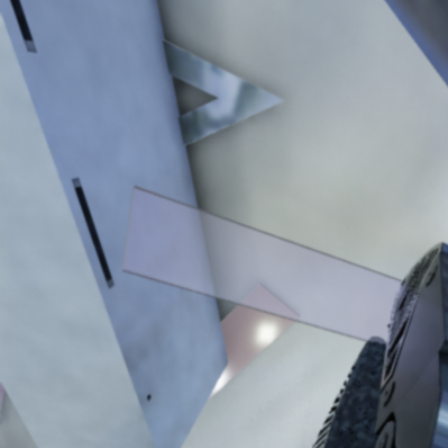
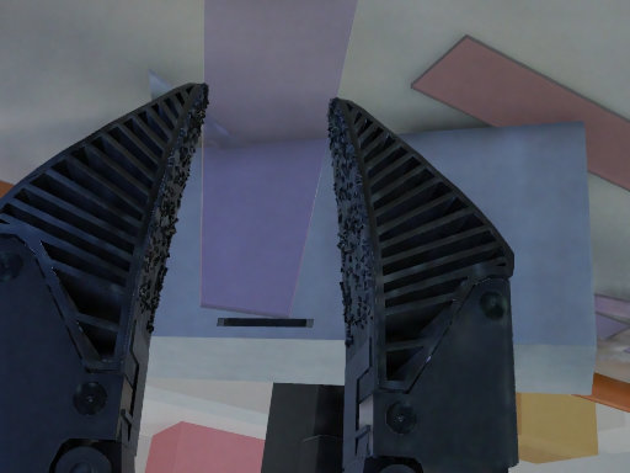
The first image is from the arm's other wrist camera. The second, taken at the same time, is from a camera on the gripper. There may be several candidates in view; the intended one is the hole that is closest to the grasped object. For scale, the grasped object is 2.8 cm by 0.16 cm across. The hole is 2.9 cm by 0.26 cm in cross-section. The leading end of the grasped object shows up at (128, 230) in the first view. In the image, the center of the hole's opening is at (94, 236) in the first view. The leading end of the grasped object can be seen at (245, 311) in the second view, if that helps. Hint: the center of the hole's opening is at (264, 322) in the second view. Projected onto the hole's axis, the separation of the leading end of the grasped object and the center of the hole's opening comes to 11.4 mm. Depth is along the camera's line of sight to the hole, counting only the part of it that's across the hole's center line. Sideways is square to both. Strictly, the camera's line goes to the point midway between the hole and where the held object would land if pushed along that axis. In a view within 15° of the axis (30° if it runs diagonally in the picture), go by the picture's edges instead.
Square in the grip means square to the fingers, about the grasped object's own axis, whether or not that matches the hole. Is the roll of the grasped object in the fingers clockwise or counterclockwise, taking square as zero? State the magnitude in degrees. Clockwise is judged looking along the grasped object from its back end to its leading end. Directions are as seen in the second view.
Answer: clockwise, 4.1°
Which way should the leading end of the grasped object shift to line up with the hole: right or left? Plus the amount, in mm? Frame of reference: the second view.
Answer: right, 2.0 mm
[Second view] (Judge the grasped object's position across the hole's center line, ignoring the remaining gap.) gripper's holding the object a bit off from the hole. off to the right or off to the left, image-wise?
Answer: to the left
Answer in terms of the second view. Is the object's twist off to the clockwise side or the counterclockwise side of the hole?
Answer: counterclockwise
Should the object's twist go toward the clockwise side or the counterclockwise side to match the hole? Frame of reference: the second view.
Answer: clockwise
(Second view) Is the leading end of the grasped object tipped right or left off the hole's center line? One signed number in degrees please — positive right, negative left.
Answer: -22.2
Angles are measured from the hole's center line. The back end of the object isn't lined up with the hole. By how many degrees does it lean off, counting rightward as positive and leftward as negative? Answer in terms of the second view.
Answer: +22.2°
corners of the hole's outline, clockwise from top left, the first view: (74, 187), (81, 186), (111, 278), (107, 282)
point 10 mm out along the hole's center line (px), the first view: (127, 236)
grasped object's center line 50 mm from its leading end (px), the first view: (290, 282)
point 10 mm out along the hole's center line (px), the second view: (253, 310)
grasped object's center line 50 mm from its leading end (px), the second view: (255, 216)
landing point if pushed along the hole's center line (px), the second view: (257, 324)
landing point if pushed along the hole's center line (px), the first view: (90, 230)
